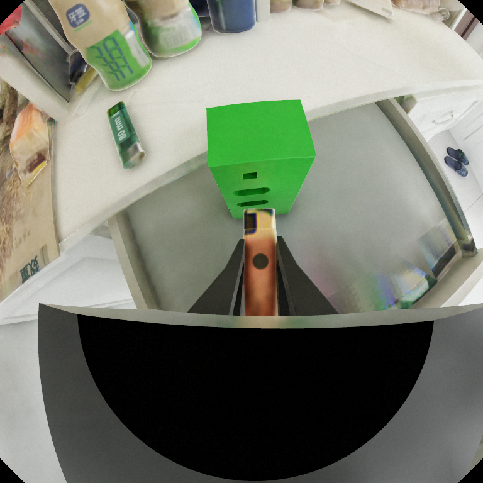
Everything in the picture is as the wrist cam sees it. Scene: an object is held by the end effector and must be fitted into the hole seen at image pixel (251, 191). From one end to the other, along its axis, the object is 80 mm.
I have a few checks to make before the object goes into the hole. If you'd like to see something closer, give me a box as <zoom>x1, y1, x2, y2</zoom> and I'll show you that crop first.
<zoom>180, 160, 360, 340</zoom>
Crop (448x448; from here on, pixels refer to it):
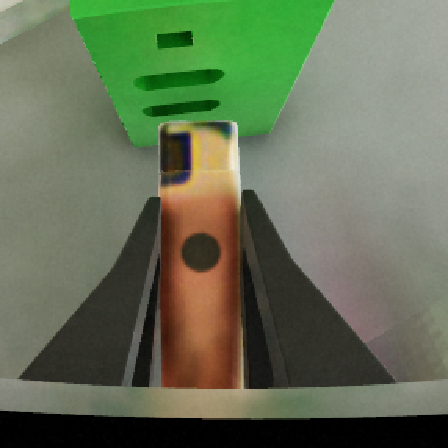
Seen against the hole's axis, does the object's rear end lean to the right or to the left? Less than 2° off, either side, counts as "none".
left
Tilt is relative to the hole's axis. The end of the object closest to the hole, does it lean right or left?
It leans right.
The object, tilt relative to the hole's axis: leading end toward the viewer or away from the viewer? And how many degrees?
1° toward
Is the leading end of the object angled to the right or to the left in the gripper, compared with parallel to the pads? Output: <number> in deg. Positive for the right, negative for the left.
-2
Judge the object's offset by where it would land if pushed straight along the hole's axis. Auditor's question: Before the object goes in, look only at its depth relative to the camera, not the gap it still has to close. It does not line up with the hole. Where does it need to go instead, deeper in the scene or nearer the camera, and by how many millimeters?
Nearer the camera, 12.4 mm
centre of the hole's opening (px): (178, 79)
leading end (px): (197, 123)
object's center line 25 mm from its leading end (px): (200, 211)
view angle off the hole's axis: 70°
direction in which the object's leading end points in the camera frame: [-0.01, -0.99, 0.11]
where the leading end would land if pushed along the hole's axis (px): (194, 92)
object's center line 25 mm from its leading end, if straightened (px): (207, 210)
